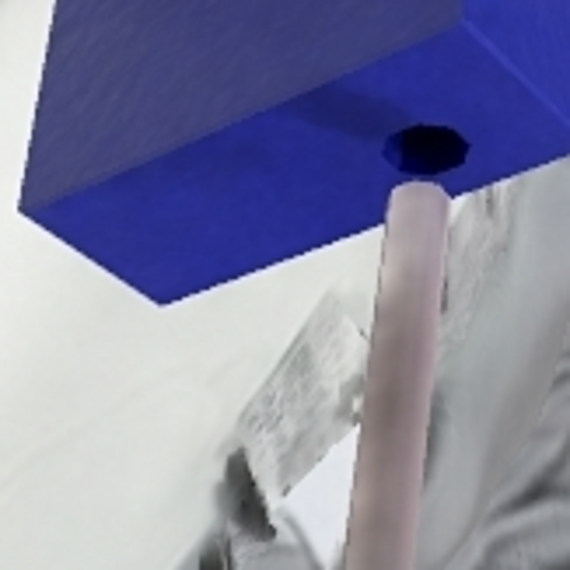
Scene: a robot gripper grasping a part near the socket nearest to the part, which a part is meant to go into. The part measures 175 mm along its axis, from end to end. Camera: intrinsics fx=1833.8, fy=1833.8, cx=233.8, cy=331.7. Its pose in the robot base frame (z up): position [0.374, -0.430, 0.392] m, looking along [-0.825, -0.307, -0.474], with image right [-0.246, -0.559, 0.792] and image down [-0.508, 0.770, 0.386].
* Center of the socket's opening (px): [425, 150]
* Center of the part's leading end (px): [419, 200]
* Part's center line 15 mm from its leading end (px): [397, 366]
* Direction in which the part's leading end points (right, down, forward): [0.16, -0.81, 0.56]
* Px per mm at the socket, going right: 13.0
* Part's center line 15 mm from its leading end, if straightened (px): [411, 376]
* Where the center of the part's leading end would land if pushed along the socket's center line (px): [422, 132]

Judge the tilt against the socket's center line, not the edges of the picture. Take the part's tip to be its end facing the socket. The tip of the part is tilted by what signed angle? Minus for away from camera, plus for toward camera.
-5°

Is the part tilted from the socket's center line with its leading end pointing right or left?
Right

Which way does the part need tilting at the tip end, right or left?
Left

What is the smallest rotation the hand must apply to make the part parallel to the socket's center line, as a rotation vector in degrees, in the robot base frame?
[3, -3, 5]

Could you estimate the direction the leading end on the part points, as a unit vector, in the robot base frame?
[-0.09, -0.89, -0.45]

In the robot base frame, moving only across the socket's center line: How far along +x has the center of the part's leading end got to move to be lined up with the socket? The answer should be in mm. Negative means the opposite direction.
-2

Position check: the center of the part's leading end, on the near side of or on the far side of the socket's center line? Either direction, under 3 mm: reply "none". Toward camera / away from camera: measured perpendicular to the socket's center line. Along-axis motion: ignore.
none

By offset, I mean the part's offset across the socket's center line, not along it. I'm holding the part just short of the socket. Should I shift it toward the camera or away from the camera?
I should shift it away from the camera.

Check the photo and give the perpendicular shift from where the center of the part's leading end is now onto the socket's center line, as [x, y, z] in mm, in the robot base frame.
[-2.3, 0.1, -0.1]
